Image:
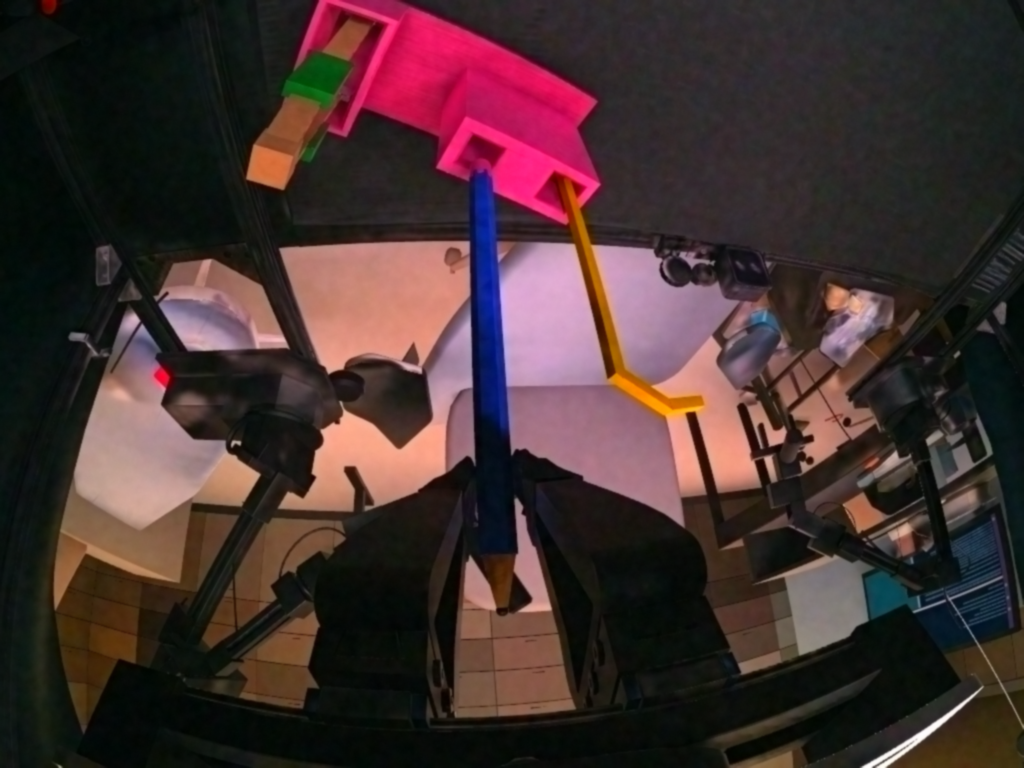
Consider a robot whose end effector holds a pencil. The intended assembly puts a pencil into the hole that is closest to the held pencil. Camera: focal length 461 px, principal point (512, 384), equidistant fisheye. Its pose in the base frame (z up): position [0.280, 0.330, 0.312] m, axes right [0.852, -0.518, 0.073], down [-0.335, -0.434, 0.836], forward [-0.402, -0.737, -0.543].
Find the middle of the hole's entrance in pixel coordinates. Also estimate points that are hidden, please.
(479, 155)
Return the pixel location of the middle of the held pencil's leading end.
(480, 165)
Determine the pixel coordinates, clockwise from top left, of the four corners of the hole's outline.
(471, 132), (505, 148), (487, 176), (453, 162)
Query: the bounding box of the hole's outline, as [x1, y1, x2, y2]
[453, 132, 505, 176]
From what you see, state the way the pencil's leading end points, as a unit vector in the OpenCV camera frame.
[-0.07, -0.88, 0.48]
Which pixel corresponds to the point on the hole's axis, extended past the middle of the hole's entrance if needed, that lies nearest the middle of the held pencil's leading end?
(479, 162)
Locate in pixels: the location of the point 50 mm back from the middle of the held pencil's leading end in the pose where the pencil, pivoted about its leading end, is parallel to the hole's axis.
(483, 223)
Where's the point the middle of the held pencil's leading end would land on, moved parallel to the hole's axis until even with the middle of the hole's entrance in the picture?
(480, 158)
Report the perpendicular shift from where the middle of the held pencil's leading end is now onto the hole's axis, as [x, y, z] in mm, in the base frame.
[0.8, 1.7, 0.0]
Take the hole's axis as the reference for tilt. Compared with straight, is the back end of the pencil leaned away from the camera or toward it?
Away from the camera
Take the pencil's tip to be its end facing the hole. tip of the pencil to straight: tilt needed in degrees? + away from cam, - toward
+4°
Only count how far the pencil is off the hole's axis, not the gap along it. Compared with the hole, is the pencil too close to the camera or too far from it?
Too far
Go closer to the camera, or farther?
Closer.
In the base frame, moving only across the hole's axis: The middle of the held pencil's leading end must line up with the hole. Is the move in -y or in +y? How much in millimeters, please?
+y, 2 mm
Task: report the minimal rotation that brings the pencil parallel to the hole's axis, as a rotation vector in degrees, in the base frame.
[-4, 3, 0]
